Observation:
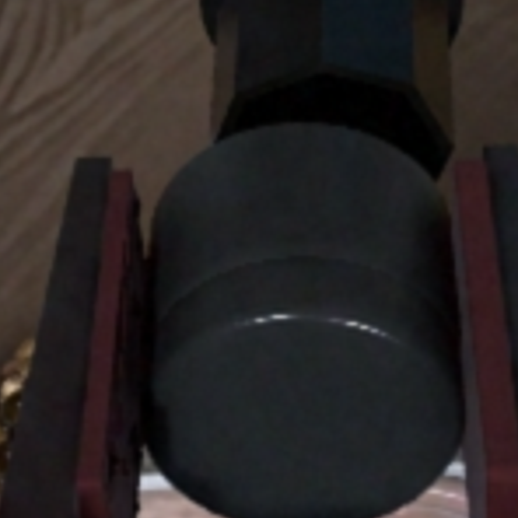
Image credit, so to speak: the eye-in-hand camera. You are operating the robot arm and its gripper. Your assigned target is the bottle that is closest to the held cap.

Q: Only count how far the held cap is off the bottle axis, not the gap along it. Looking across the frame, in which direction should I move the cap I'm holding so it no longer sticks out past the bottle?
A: To the right.
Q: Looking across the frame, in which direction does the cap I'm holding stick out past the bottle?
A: To the left.
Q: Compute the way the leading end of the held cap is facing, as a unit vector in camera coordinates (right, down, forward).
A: [-0.02, -0.64, 0.76]
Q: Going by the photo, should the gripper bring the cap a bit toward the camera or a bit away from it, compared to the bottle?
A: A bit toward the camera, 3 mm.
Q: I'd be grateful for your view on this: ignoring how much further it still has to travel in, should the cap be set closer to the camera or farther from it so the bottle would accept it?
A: closer
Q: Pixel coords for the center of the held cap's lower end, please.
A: (301, 245)
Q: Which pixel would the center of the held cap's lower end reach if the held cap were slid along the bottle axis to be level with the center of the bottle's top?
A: (303, 175)
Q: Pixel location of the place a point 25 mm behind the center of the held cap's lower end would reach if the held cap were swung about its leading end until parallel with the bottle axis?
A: (297, 439)
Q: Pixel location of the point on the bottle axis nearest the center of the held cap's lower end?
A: (329, 225)
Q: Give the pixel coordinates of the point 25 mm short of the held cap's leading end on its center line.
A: (303, 418)
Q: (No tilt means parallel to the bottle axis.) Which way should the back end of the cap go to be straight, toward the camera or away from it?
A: Away from the camera, by 7°.
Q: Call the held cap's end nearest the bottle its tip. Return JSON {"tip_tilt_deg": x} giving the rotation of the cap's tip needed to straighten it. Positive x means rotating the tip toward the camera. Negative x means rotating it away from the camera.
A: {"tip_tilt_deg": 7}
